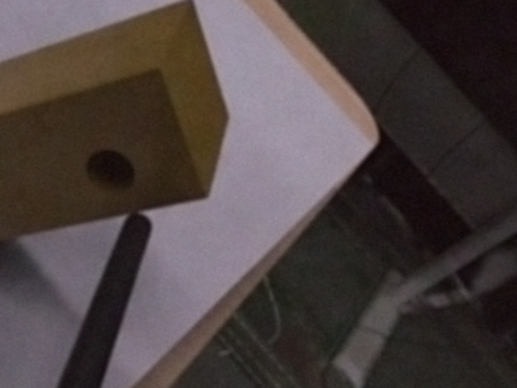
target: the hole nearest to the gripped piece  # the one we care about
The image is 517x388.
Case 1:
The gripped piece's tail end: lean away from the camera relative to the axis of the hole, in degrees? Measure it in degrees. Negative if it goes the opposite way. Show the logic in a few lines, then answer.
Leading end at (139, 221)
10 mm back along its center line: (122, 267)
If it were straight, that would be at (122, 268)
The difference has a component of 1.1 px nearer to the camera
At about 6.13 px/mm, that's 1.1 / 6.13 = 0.2 mm
Its tail end leans asin(0.2 / 10) = 1° that way, so its leading end points further from the camera
Answer: -1
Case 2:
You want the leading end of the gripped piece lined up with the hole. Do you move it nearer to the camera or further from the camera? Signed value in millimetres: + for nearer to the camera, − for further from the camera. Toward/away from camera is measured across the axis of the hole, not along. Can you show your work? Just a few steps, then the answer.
Leading end at (139, 221), hole at (110, 172)
Gap along the axis ≈ 1.6 mm
Pushed straight in, it lands at (142, 214)
Its miss has a component of 26.4 px further from the camera
Scale that way ≈ 6.22 px/mm
Offset = 26.4 / 6.22 = 4.2 mm
Answer: 4.2
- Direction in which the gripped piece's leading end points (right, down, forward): [0.23, -0.65, 0.72]
